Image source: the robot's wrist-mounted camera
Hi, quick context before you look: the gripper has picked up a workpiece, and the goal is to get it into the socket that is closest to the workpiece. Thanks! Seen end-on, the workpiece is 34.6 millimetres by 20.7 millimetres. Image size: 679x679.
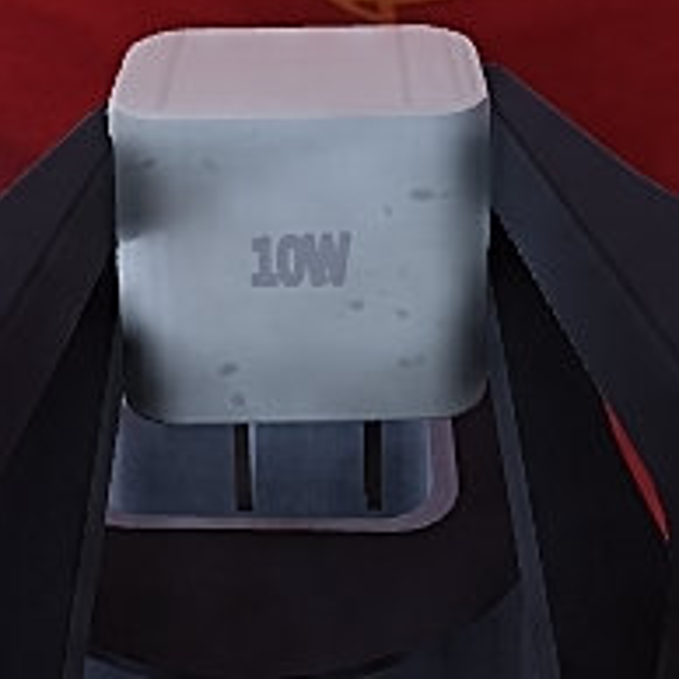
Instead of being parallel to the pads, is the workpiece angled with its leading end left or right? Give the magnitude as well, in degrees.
1° right
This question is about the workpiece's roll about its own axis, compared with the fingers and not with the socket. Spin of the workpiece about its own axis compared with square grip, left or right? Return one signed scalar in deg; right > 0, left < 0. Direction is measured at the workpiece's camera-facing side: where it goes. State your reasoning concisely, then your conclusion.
Across its leading end, its midline runs from [239, 495] to [379, 492]
Square in the fingers, that would run from [239, 496] to [379, 491]
So it's rolled about 1° left
Answer: -1
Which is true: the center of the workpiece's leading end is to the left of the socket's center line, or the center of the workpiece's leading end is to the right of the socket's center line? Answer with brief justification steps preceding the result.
Leading end at [309, 494], socket at [268, 447]
Gap along the axis ≈ 3.3 mm
Pushed straight in, it lands at [309, 523]
Its miss has a component of 40.2 px right
Scale that way ≈ 9.46 px/mm
Offset = 40.2 / 9.46 = 4.2 mm
Answer: Right
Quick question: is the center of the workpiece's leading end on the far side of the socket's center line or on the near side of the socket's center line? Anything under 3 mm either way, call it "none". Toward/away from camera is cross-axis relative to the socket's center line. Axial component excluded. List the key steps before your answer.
Leading end at [309, 494], socket at [268, 447]
Gap along the axis ≈ 3.3 mm
Pushed straight in, it lands at [309, 523]
Its miss has a component of 76.8 px to the near side
Scale that way ≈ 6.48 px/mm
Offset = 76.8 / 6.48 = 11.9 mm
Answer: Near side
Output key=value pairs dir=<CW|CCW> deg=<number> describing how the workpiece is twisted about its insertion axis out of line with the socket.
dir=CCW deg=2
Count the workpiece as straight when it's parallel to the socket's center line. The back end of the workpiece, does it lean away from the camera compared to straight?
No
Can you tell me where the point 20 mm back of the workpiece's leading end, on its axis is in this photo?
[305, 315]
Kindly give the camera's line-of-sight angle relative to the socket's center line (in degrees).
54
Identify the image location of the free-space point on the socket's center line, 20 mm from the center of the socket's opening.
[267, 278]
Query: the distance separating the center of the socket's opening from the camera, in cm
15.9 cm
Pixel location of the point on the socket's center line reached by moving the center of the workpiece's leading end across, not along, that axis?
[268, 420]
